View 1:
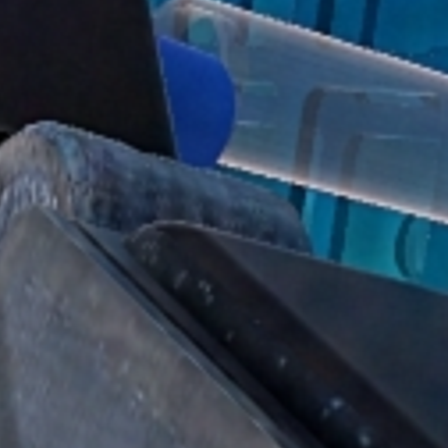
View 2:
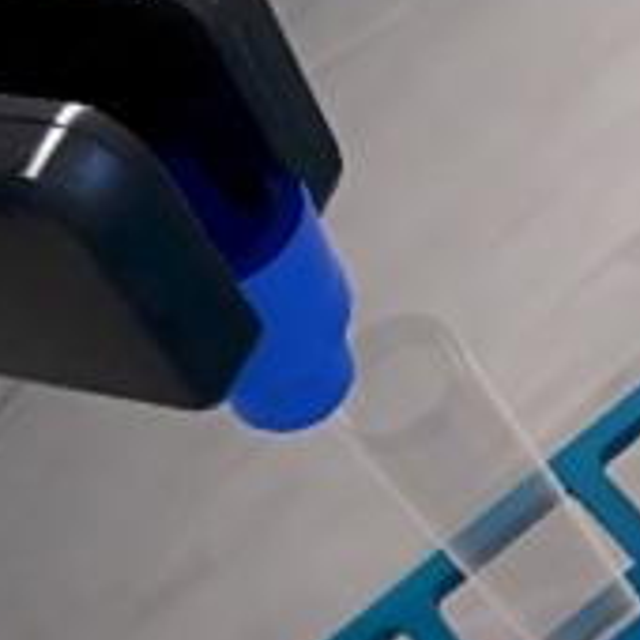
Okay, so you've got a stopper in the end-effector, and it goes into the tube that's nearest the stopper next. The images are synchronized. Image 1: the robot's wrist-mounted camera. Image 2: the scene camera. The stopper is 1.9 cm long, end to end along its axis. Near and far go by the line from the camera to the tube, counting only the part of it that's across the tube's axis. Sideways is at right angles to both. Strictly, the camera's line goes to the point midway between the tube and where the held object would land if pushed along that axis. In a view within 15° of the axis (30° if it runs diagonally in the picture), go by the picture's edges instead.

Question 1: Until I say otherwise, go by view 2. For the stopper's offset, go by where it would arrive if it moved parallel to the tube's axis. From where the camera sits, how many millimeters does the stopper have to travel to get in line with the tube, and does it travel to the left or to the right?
5.9 mm, to the right
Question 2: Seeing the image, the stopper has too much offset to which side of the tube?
The left
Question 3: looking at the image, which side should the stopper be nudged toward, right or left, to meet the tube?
right
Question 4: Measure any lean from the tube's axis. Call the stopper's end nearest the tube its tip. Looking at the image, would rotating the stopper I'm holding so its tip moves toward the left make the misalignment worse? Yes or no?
Yes
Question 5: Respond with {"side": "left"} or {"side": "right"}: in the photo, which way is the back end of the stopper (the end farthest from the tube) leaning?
{"side": "right"}
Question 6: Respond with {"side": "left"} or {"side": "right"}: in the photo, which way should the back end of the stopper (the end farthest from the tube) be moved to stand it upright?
{"side": "left"}
